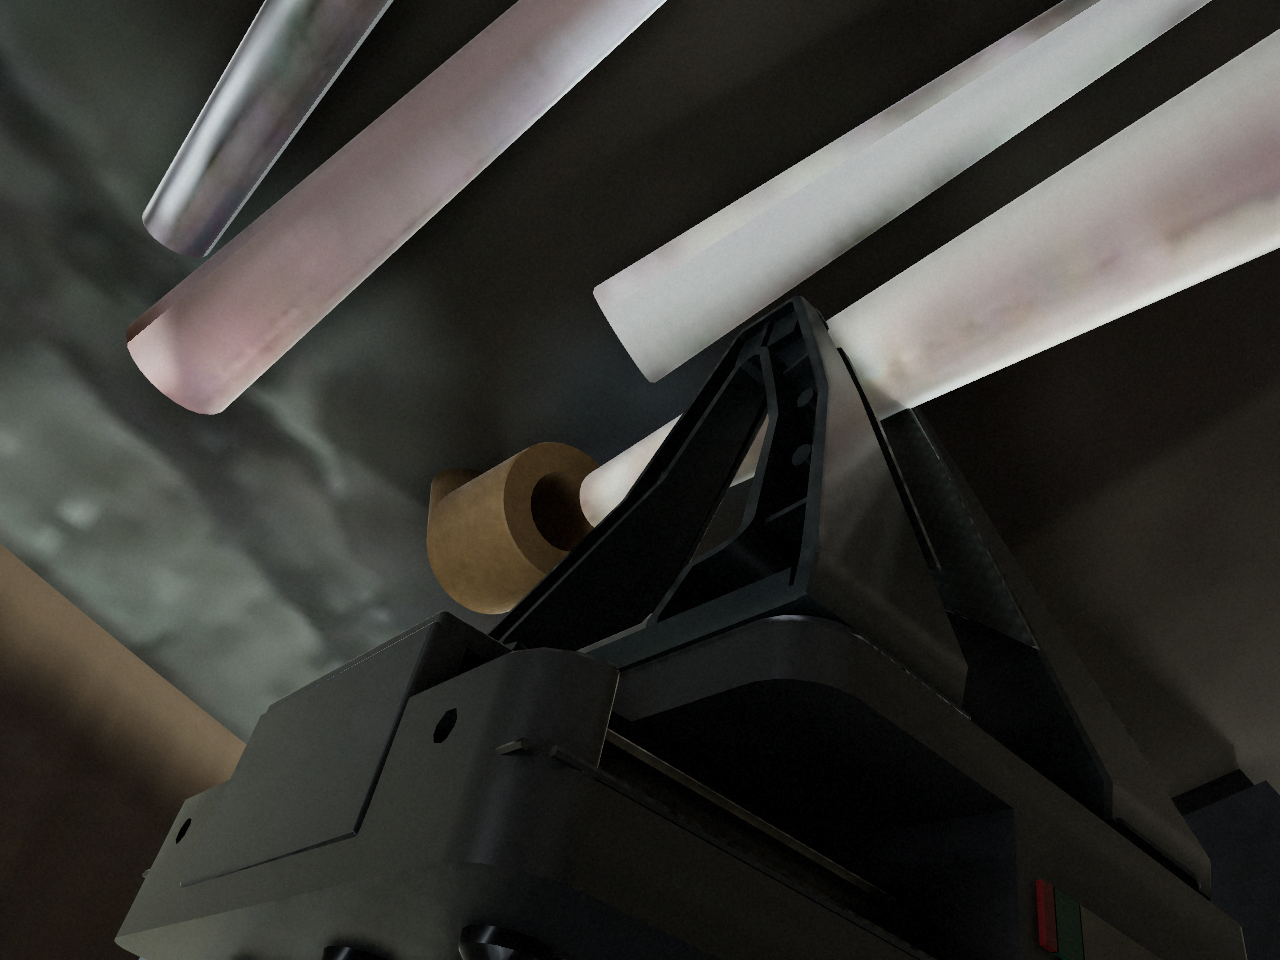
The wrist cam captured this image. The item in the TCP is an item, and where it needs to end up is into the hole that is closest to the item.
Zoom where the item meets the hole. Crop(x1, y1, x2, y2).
crop(460, 420, 630, 590)
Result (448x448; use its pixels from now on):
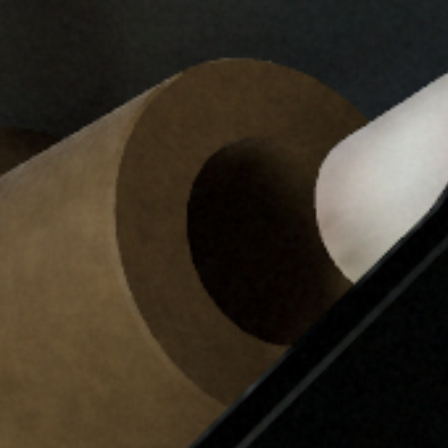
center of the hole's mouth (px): x=279, y=240
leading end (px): x=381, y=223
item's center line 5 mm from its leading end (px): x=424, y=199
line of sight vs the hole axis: 39°
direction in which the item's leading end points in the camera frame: [-0.64, 0.35, 0.69]

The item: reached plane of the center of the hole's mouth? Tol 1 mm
no
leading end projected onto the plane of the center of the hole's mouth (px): x=264, y=276

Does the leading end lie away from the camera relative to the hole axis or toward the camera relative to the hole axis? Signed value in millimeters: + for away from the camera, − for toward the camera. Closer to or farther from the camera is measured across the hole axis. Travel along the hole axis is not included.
-2.8

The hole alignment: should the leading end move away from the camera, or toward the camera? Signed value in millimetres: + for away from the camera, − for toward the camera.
2.8

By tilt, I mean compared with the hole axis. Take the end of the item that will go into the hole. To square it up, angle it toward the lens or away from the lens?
Away from the lens

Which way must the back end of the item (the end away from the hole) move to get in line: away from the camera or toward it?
Toward it
